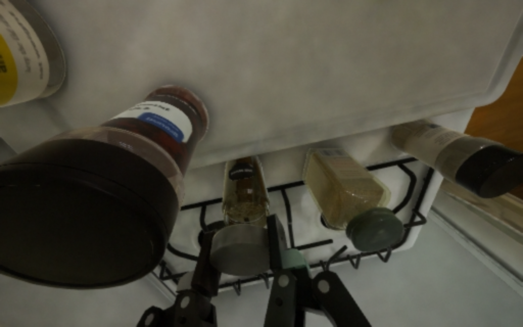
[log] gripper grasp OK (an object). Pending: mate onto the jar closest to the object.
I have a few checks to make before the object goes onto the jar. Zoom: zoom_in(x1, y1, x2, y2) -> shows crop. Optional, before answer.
zoom_in(200, 170, 310, 280)
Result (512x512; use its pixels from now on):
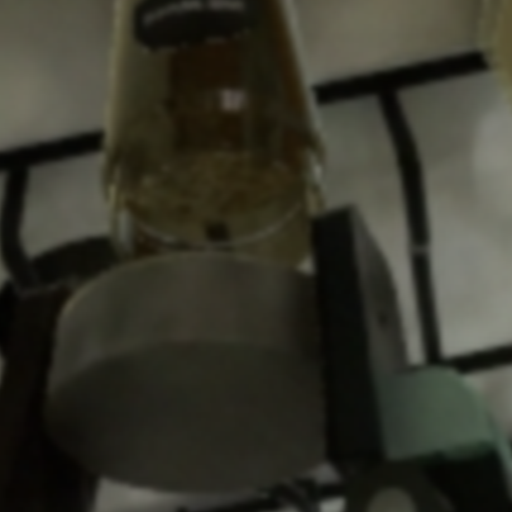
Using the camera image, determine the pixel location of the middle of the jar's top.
(219, 226)
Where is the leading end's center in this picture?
(207, 338)
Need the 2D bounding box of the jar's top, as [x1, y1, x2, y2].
[109, 146, 326, 297]
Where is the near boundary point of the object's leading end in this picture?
(199, 248)
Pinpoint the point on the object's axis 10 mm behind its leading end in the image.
(204, 402)
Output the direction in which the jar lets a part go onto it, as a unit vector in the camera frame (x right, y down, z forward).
[-0.12, -0.51, 0.85]
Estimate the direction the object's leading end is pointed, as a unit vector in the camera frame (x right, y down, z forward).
[-0.04, -0.59, 0.81]
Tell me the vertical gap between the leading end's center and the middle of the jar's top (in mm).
24.8
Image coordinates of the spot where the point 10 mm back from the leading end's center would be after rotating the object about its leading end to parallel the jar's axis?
(210, 399)
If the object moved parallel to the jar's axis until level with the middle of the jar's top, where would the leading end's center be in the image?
(201, 216)
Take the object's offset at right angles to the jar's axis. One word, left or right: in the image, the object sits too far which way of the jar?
left
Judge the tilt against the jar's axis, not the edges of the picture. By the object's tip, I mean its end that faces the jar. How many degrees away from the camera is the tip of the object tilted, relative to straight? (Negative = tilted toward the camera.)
-5°
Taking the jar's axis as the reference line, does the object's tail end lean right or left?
Left
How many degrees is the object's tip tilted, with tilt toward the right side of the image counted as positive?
5°
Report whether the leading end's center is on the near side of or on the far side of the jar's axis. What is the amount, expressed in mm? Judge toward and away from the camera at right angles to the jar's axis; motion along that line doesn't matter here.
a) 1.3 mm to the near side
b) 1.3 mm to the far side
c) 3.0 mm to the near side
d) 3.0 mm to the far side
c
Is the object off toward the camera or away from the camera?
toward the camera
